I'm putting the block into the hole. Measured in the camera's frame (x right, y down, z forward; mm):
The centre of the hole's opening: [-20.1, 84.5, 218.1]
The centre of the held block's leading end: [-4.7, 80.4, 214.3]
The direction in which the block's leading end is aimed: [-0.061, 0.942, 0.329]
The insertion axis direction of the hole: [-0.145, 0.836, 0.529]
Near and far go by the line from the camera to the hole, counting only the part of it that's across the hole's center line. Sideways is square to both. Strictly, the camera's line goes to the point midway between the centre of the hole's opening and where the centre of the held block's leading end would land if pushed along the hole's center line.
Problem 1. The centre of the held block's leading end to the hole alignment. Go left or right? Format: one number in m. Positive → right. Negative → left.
-0.0145
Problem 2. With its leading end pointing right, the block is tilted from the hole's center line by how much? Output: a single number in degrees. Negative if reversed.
+5.9
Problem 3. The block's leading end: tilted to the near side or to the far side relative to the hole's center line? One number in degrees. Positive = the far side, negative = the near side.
-12.5
